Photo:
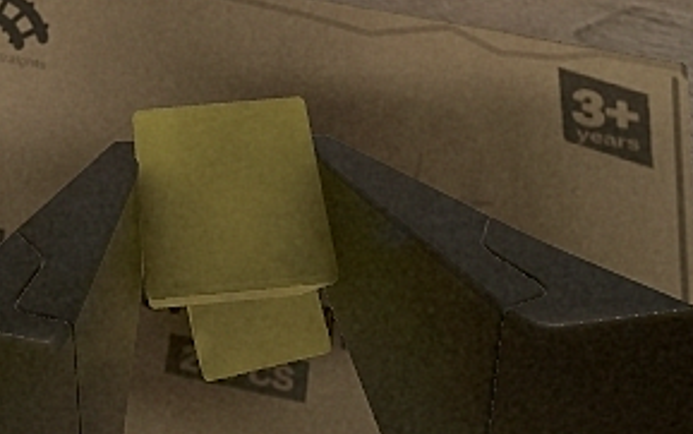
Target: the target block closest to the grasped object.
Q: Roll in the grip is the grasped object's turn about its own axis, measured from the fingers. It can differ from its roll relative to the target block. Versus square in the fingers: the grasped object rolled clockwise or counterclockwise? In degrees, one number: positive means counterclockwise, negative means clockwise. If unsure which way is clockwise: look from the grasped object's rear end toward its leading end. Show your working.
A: Across its leading end, its midline runs from [142, 226] to [290, 213]
Square in the fingers, that would run from [142, 222] to [291, 218]
So it's rolled about 3° counterclockwise
=> 3
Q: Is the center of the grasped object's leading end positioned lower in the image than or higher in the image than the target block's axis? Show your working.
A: Leading end at [217, 220], target block at [253, 296]
Gap along the axis ≈ 21.9 mm
Pushed straight on, it lands at [207, 217]
Its miss has a component of 79.5 px toward the top of the picture
Scale that way ≈ 5.4 px/mm
Offset = 79.5 / 5.4 = 14.7 mm
=> higher
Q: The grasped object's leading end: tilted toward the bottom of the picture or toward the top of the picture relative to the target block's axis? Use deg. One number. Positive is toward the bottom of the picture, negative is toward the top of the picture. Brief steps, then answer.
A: Leading end at [217, 220]
20 mm back along its center line: [227, 197]
If it were straight, that would be at [229, 224]
The difference has a component of 26.5 px toward the top of the picture
At about 7.35 px/mm, that's 26.5 / 7.35 = 3.6 mm
Its rear end leans asin(3.6 / 20) = 10° that way, so its leading end points toward the bottom of the picture
=> 10
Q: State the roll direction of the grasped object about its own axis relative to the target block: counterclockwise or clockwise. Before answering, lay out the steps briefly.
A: Across its leading end, its midline runs from [142, 226] to [290, 213]
Matched to the target block, that would run from [144, 236] to [288, 204]
So it's rolled about 7° clockwise
=> clockwise
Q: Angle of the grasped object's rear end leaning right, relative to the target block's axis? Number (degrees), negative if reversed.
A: 0
